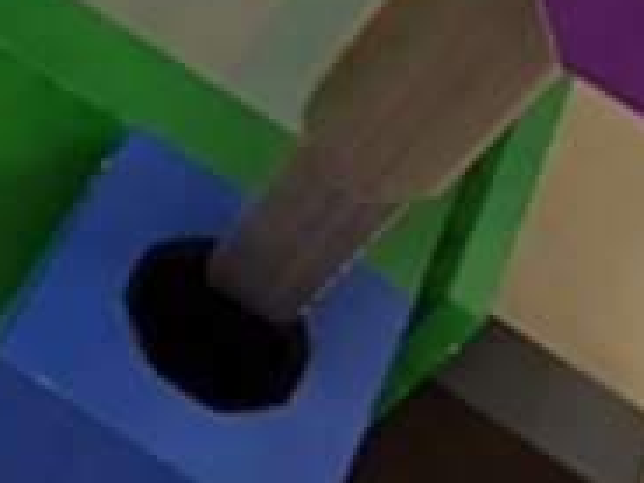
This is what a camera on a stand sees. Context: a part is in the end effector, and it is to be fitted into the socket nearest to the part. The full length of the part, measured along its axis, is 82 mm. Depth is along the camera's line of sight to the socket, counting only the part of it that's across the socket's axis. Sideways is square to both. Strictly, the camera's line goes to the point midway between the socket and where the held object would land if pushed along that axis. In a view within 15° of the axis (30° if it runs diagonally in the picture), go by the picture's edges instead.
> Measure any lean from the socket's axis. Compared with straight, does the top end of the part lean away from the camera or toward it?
toward
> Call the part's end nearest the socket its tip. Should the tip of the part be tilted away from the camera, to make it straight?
No
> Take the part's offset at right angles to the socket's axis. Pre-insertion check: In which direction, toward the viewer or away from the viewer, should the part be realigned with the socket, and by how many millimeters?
Toward the viewer, 4.4 mm
